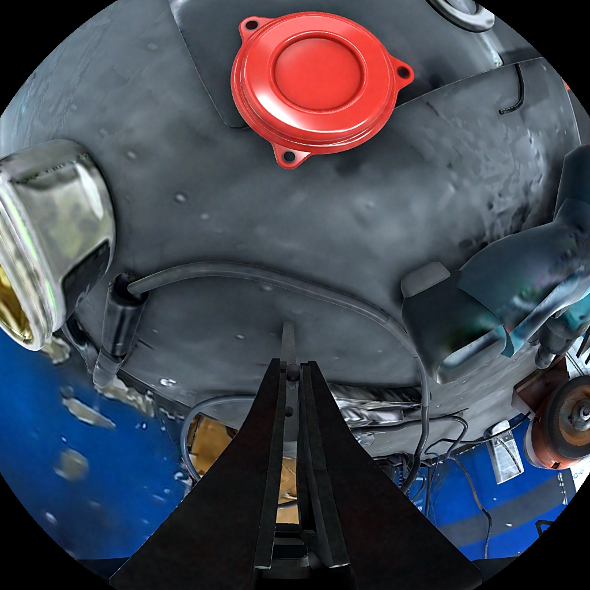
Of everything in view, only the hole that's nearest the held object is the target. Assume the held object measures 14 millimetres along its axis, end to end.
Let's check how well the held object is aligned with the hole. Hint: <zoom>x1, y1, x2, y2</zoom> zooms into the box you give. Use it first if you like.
<zoom>240, 340, 340, 440</zoom>
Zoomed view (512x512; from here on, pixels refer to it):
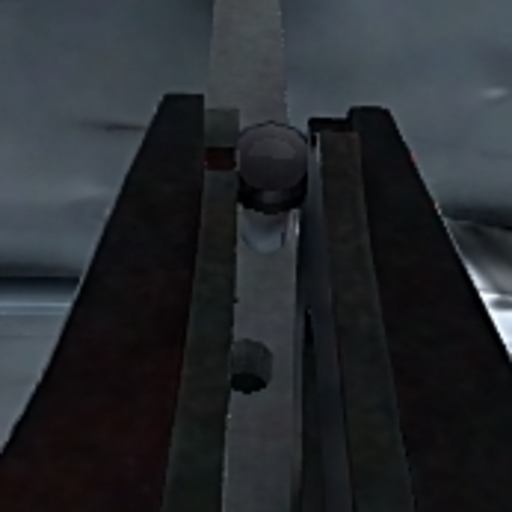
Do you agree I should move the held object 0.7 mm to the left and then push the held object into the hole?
No. Swing the held object's back end 5° away from the viewer, pivoting on its leading end. Then make that move, and slide it straight in.
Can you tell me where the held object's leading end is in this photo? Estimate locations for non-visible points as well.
(265, 233)
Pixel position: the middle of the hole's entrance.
(246, 365)
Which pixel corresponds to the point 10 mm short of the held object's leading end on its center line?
(269, 173)
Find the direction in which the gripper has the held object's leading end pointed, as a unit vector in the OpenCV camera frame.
[-0.04, 0.74, 0.68]
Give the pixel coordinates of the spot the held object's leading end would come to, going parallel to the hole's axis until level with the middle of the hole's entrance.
(253, 364)
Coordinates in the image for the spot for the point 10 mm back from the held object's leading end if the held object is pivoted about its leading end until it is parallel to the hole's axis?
(270, 164)
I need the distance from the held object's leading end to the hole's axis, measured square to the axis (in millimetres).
0.7 mm
